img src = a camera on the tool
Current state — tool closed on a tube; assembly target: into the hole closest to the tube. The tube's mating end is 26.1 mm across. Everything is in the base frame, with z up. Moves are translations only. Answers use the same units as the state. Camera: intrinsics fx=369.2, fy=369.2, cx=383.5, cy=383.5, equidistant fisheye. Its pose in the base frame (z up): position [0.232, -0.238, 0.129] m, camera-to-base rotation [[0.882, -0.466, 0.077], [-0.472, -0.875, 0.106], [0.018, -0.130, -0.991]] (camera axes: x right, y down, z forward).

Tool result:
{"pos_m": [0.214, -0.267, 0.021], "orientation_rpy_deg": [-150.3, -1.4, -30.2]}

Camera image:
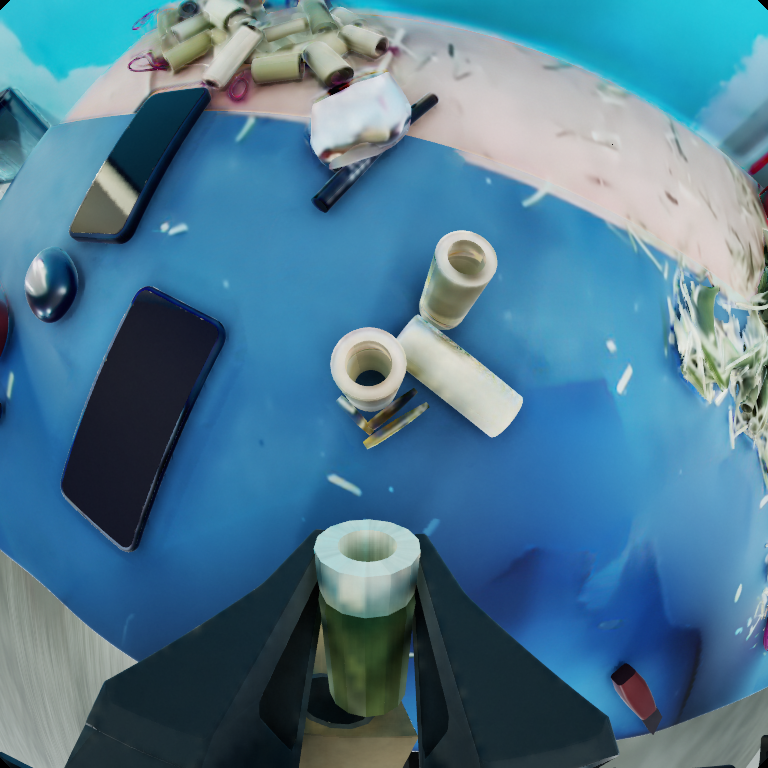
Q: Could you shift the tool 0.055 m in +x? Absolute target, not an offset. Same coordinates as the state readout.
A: [0.269, -0.267, 0.021]
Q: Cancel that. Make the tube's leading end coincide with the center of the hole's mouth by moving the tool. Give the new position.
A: [0.199, -0.270, 0.017]
